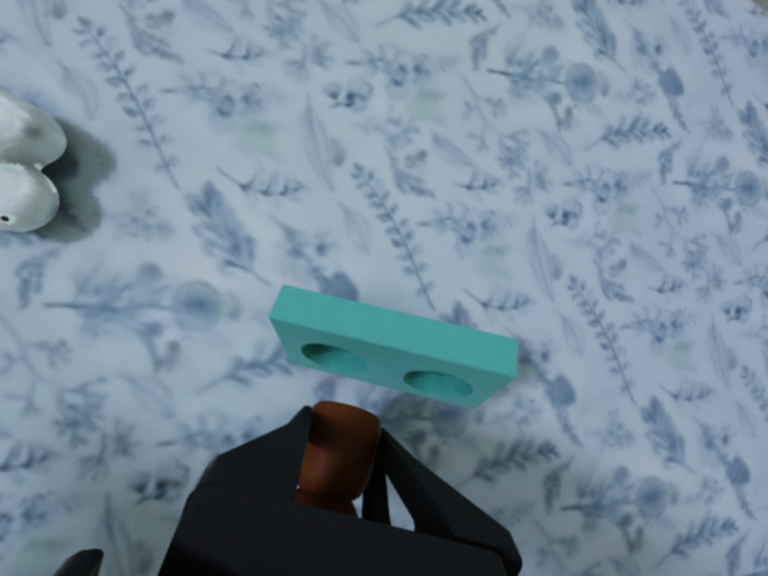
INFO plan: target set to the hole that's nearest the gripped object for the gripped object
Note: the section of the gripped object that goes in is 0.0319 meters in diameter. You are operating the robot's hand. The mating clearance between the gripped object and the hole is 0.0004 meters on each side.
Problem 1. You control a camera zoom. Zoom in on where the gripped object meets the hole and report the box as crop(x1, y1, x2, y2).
crop(260, 280, 520, 540)
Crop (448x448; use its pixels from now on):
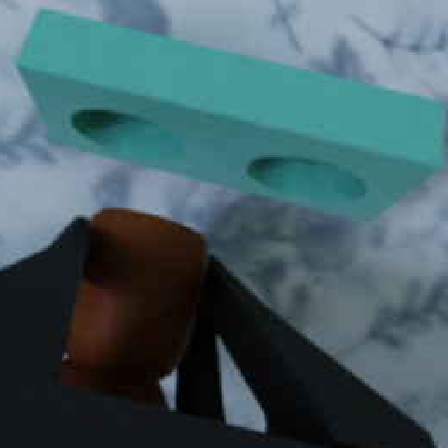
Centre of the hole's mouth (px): [128, 136]
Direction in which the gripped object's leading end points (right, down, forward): [0.22, -0.82, 0.53]
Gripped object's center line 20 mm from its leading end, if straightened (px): [128, 312]

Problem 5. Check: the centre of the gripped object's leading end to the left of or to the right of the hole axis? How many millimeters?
13.0 mm right
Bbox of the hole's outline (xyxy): [70, 109, 185, 160]
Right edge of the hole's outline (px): [185, 153]

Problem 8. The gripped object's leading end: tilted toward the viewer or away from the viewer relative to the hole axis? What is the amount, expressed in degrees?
0 deg
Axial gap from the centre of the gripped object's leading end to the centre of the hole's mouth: 21.2 mm
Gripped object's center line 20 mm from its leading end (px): [128, 312]
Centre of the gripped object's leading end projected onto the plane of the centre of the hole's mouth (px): [173, 149]
